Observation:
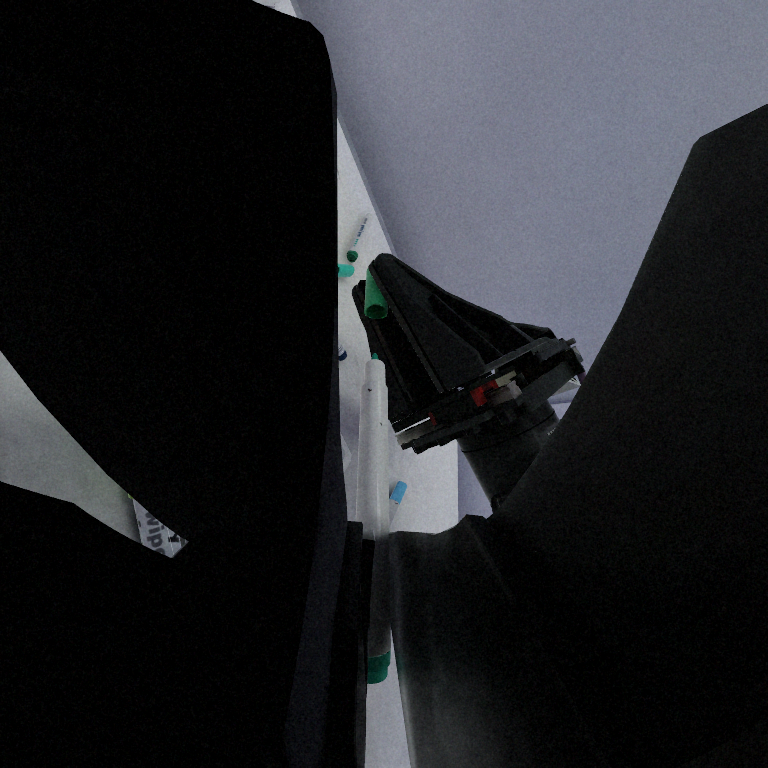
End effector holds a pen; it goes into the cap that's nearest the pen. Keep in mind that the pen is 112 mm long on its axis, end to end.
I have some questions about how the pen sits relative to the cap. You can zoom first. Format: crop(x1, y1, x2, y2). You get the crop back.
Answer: crop(300, 270, 470, 440)
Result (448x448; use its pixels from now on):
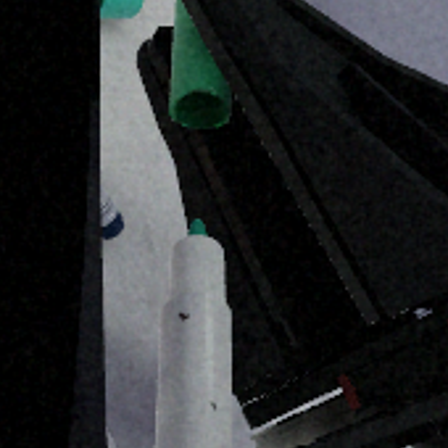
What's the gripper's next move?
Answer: It's lined up and straight, so slide it straight in.
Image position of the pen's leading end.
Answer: (197, 219)
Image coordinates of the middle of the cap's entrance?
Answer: (200, 110)
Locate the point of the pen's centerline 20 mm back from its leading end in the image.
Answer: (196, 318)
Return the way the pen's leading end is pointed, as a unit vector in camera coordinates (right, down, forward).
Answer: [0.00, -0.87, 0.49]
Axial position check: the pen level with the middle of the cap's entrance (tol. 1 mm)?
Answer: No
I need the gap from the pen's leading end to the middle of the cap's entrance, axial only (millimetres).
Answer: 25.7
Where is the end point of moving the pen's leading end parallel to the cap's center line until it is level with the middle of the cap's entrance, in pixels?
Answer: (200, 111)
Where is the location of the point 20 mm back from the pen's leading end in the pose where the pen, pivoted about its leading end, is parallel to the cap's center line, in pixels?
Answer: (195, 318)
